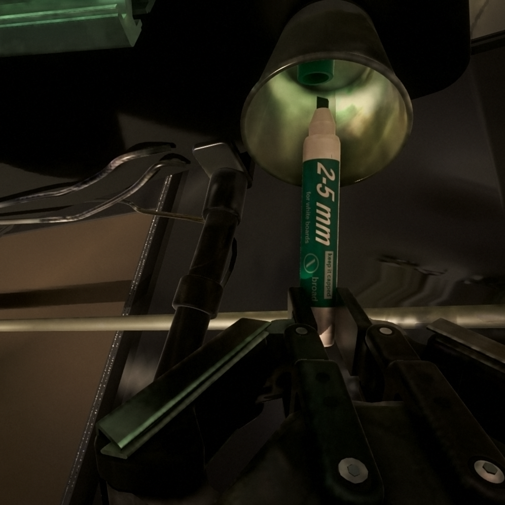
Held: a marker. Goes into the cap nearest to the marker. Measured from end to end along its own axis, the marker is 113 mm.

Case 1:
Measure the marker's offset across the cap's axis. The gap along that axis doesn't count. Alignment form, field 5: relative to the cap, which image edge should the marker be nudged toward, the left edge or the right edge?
Left edge

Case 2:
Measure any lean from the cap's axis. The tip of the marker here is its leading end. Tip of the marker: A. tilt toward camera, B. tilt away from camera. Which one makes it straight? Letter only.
A

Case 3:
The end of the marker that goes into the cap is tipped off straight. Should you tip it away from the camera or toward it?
toward
